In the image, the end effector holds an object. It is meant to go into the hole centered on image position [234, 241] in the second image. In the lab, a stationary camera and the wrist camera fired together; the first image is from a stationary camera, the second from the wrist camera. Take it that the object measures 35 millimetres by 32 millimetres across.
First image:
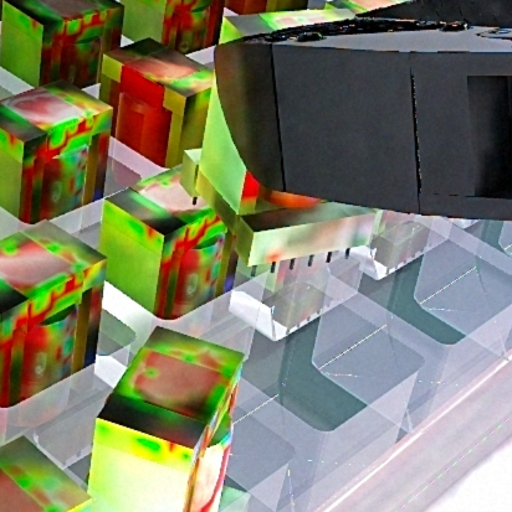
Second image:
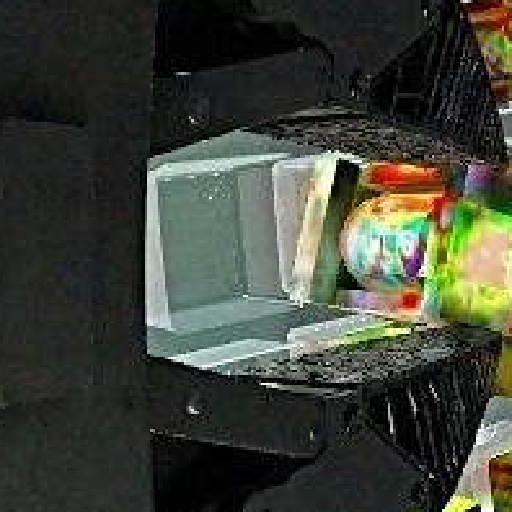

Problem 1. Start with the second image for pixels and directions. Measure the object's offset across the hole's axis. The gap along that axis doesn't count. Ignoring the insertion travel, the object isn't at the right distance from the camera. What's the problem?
It's too far from the camera.
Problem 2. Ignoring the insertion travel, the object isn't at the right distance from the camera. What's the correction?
Bring it closer to the camera.
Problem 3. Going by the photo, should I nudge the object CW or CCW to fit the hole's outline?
Nudge it 20° CCW.
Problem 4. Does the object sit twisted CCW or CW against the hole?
It sits twisted 20° CW.
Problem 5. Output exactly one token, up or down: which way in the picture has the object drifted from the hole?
down
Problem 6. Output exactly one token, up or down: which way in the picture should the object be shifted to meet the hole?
up
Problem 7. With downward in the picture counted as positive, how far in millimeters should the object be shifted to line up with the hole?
-0.8 mm
